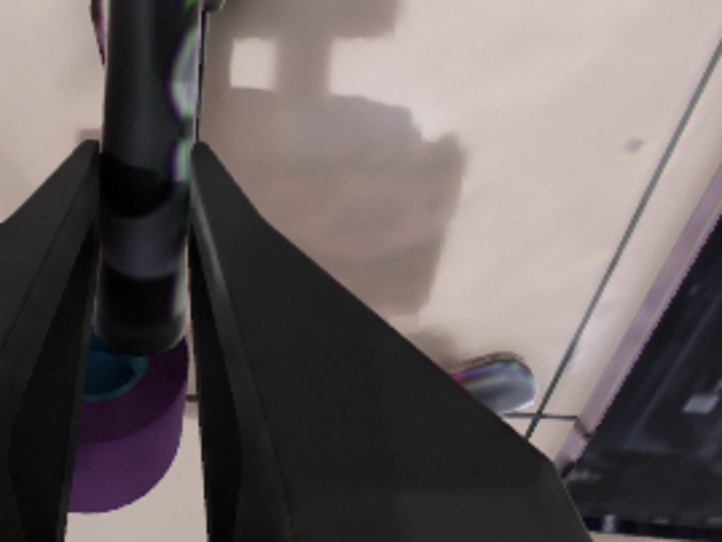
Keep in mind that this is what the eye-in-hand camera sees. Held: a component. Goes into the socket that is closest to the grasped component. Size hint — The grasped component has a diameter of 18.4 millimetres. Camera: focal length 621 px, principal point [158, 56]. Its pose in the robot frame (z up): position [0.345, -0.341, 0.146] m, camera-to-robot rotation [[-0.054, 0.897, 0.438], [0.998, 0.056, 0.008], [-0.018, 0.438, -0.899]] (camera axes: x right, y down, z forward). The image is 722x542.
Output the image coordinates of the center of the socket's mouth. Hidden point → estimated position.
[95, 350]
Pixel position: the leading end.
[139, 326]
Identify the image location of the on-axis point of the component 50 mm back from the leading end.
[150, 91]
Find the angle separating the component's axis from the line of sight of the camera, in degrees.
48 degrees
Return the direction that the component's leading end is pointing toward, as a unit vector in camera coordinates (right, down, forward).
[-0.05, 0.95, 0.32]
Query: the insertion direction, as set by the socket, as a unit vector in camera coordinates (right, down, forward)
[-0.05, 0.90, 0.44]
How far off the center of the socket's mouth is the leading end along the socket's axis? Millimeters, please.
8.3 mm
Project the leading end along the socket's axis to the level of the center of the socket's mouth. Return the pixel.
[138, 355]
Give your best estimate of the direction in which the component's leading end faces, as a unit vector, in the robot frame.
[0.99, 0.01, 0.13]
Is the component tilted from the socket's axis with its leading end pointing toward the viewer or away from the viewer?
toward
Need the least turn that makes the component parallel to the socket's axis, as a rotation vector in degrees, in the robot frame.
[0, 7, -1]
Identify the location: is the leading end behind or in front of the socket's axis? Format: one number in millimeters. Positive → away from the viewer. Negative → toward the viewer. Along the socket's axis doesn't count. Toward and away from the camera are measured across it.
-1.0
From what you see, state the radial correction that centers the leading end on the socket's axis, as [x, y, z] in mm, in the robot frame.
[0.0, -8.8, -0.5]
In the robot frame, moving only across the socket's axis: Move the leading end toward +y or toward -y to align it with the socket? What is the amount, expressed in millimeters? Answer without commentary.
-y, 8.8 mm
